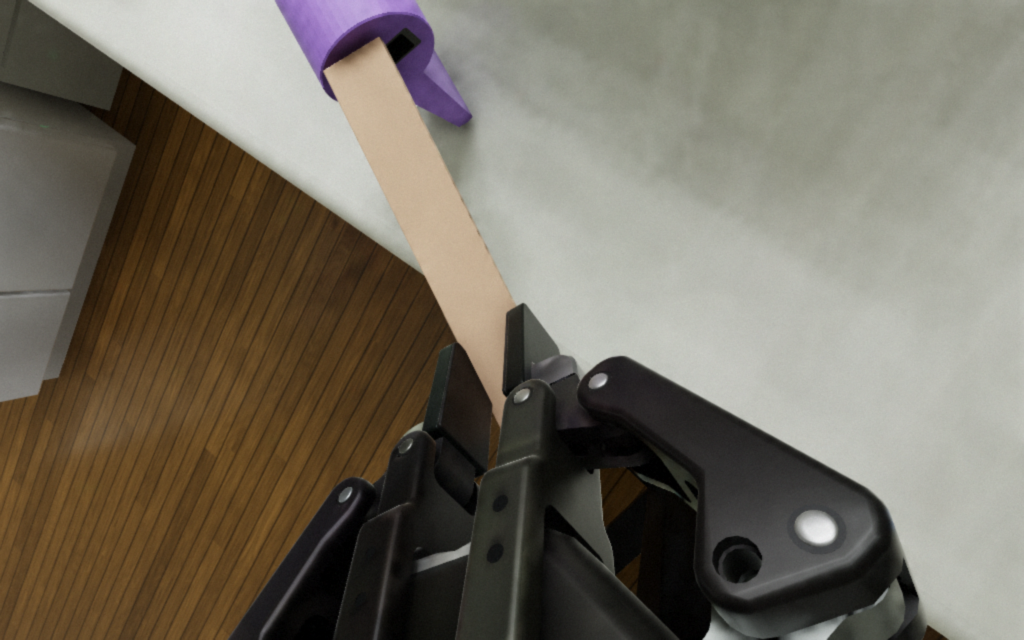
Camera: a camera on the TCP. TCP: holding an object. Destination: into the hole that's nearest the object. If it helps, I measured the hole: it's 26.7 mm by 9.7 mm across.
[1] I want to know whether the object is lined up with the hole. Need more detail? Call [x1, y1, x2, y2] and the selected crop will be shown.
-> [170, 0, 550, 380]
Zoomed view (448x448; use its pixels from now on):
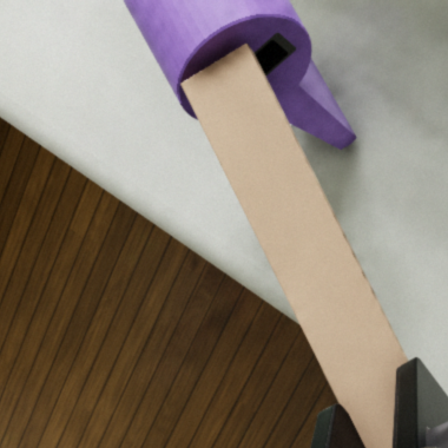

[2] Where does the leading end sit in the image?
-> (216, 67)

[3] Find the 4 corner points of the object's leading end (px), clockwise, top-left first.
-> (179, 83), (246, 42), (253, 51), (188, 91)

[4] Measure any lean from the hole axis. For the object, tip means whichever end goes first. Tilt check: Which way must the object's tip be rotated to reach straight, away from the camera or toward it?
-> The tip must be rotated 2° away from the camera.

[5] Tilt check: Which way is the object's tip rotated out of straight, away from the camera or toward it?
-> The tip is rotated 2° toward the camera.

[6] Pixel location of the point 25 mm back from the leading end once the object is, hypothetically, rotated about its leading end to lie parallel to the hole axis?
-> (258, 142)

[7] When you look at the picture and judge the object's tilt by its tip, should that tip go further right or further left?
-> The tip should go further left.

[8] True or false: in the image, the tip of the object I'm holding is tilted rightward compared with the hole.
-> True

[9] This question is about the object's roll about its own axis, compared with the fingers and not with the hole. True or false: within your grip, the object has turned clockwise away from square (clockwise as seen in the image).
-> True

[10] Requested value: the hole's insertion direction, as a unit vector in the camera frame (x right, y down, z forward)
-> [-0.49, -0.87, 0.07]

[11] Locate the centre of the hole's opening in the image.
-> (248, 75)

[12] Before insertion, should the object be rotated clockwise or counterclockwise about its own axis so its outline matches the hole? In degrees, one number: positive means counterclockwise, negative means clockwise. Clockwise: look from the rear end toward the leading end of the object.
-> 12

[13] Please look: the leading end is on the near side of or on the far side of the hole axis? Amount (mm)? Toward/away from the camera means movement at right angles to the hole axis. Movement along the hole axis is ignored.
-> 12.6 mm to the near side

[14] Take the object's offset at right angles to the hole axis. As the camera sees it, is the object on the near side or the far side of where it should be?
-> the near side

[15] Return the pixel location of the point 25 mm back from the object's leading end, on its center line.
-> (255, 145)

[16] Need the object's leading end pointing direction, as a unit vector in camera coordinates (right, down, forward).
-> [-0.45, -0.89, 0.04]

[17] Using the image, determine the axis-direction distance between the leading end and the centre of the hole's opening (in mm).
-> 1.9

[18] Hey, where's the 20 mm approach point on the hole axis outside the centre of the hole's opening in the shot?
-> (279, 131)

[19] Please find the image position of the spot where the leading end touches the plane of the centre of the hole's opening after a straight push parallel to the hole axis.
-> (213, 62)
